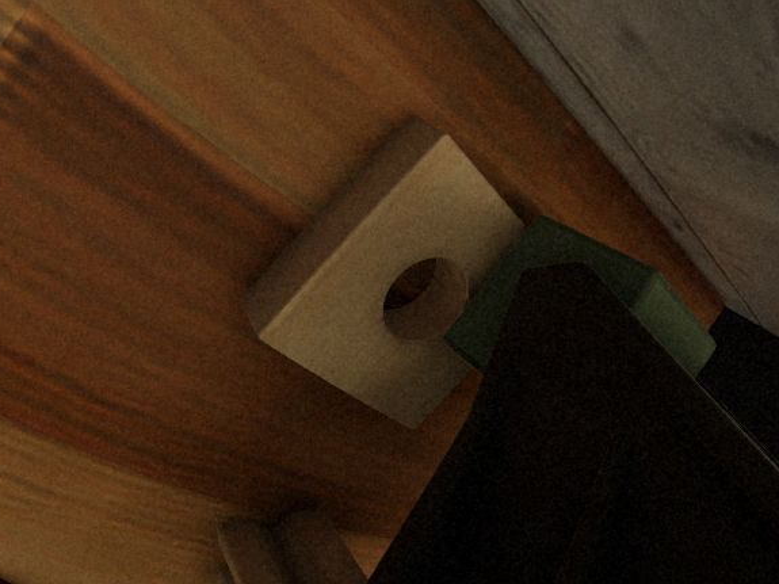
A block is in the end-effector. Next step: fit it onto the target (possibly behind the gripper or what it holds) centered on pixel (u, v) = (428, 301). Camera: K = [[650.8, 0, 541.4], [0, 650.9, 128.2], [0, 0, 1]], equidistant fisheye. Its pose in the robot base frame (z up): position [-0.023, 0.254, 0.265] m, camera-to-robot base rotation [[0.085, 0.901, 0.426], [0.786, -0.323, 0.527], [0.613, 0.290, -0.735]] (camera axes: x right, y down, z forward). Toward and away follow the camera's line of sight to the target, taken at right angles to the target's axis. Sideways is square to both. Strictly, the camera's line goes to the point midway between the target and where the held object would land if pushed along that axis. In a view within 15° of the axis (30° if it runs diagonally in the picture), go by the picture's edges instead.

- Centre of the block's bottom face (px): (531, 311)
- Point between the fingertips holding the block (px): (598, 306)
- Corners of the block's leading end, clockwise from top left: (538, 210), (610, 286), (526, 397), (437, 338)
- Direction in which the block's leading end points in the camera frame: [-0.61, -0.20, 0.76]
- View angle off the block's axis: 47°
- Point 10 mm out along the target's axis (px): (458, 331)
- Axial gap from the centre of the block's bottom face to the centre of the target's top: 2.4 mm
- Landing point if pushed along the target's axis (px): (524, 305)
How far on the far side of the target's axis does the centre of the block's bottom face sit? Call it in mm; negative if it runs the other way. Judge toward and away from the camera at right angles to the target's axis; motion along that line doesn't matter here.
+19.5
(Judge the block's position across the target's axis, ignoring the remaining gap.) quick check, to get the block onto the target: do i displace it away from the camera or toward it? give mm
toward the camera, 19.5 mm
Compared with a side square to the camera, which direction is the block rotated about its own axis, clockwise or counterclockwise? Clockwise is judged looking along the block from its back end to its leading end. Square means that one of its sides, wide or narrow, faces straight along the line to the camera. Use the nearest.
Clockwise
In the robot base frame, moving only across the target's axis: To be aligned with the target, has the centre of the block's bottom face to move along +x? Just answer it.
No
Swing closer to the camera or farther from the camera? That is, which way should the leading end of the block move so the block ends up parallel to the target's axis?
Closer
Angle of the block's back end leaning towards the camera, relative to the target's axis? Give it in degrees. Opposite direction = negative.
+4
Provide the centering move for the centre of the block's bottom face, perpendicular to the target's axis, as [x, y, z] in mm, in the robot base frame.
[-11.9, -19.1, 0.0]
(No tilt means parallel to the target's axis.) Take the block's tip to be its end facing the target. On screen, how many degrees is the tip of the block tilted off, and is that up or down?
3°, down
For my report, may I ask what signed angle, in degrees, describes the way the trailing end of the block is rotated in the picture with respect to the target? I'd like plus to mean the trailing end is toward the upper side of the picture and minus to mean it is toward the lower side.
+3°
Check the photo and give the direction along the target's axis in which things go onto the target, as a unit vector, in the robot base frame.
[0.00, 0.00, -1.00]
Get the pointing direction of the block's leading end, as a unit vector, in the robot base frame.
[0.09, -0.01, -1.00]
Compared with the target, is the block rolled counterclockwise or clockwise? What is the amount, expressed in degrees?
2° counterclockwise
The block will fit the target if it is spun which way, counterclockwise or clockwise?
clockwise
